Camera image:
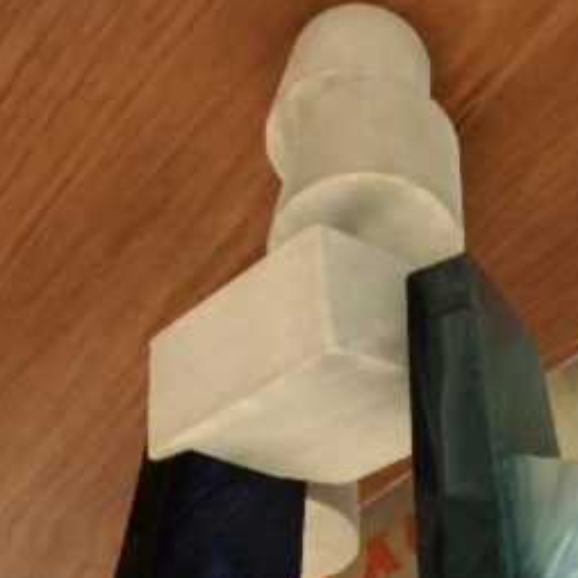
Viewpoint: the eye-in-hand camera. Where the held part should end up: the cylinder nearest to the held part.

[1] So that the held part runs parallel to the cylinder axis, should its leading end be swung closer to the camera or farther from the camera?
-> farther
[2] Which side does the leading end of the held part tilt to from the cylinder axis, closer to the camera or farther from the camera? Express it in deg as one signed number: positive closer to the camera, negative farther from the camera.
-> 18
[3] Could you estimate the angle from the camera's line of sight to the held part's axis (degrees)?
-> 62
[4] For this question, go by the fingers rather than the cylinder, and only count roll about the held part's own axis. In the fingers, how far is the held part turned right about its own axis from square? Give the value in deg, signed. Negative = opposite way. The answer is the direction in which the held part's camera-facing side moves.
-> -15
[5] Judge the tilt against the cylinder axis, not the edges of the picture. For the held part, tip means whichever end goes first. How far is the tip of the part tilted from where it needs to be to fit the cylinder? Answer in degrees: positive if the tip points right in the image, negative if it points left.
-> -13°
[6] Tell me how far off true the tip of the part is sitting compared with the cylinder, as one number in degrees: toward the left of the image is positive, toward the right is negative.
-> 13°
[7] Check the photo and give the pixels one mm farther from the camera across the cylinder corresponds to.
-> 5.4
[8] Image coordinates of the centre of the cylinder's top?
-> [366, 260]
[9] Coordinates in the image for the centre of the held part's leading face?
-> [325, 315]
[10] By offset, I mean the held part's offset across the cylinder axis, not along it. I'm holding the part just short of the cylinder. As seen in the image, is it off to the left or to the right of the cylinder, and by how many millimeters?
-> To the left, 4.3 mm
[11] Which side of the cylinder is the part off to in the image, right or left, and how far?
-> Left, 4.3 mm
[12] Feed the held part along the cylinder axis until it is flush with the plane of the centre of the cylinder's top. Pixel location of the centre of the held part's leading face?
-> [340, 226]
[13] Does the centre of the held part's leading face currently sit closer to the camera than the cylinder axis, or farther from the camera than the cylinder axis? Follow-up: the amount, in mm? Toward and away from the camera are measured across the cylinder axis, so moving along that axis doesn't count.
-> 5.4 mm closer
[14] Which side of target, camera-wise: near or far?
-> Near.
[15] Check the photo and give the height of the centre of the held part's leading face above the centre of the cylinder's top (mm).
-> 18.3
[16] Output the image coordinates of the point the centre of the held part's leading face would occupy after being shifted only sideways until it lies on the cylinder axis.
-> [355, 351]
